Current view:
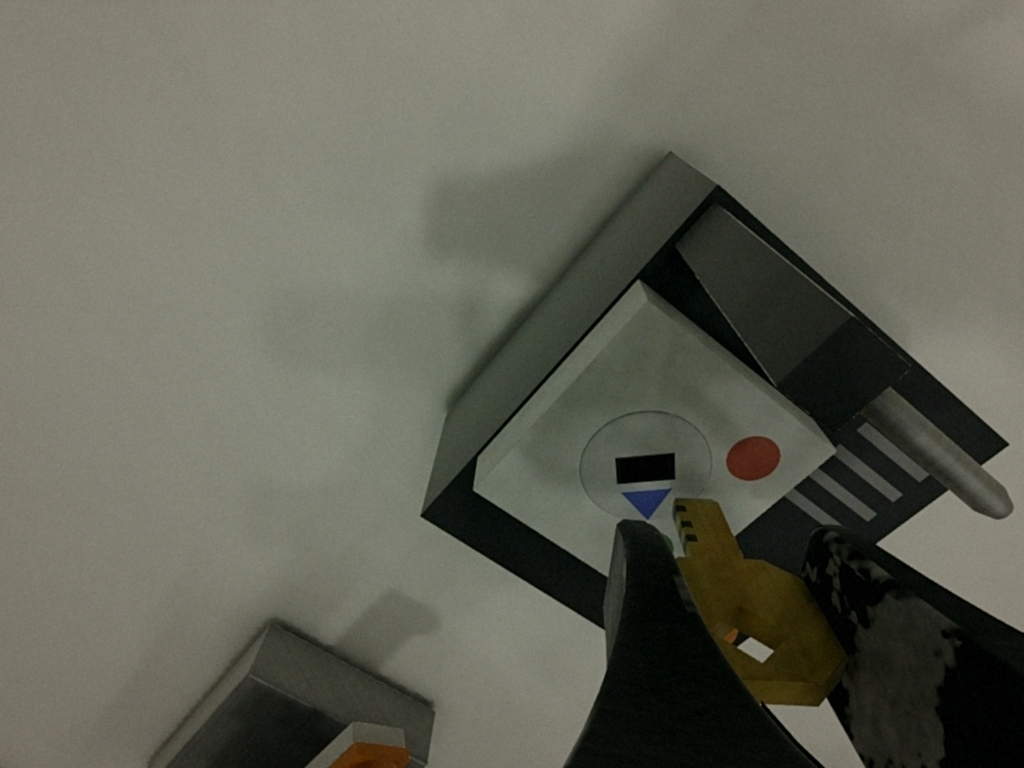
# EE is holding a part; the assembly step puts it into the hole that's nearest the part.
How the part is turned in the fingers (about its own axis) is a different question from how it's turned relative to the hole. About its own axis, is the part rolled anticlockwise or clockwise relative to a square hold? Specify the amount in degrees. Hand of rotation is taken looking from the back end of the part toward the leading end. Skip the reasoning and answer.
anticlockwise, 3°
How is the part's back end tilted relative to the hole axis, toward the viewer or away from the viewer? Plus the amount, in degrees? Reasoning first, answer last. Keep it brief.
Leading end at (692, 501)
50 mm back along its center line: (758, 672)
If it were straight, that would be at (758, 693)
The difference has a component of 19.7 px toward the viewer
At about 4.38 px/mm, that's 19.7 / 4.38 = 4.5 mm
Its back end leans asin(4.5 / 50) = 5° that way, so its leading end points away from the viewer
Answer: toward, 5°
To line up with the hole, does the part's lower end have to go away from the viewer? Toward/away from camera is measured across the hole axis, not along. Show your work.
Leading end at (692, 501), hole at (645, 468)
Gap along the axis ≈ 3.8 mm
Pushed straight in, it lands at (688, 491)
Its miss has a component of 33.4 px away from the viewer
Scale that way ≈ 3.59 px/mm
Offset = 33.4 / 3.59 = 9.3 mm
Answer: no
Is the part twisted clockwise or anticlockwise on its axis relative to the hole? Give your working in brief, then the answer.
Across its leading end, its midline runs from (672, 501) to (712, 502)
Matched to the hole, that would run from (672, 503) to (712, 500)
So it's rolled about 8° clockwise
Answer: clockwise
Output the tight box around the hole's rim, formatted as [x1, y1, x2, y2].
[618, 455, 672, 481]
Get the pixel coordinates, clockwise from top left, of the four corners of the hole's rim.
(618, 459), (671, 455), (672, 477), (619, 481)
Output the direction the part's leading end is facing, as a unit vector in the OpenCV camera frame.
[0.05, -0.36, 0.93]
